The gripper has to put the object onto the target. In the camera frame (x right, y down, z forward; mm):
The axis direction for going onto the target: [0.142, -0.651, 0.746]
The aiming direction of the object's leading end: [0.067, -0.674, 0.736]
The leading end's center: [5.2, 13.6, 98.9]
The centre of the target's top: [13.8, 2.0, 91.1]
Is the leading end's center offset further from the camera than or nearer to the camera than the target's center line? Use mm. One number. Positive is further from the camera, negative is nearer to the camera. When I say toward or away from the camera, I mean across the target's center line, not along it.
13.9
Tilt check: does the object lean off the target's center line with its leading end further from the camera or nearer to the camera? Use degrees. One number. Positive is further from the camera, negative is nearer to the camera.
-1.4
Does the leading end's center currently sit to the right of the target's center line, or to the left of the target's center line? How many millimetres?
8.3 mm left
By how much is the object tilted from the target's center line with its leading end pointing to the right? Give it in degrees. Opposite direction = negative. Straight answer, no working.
-4.3
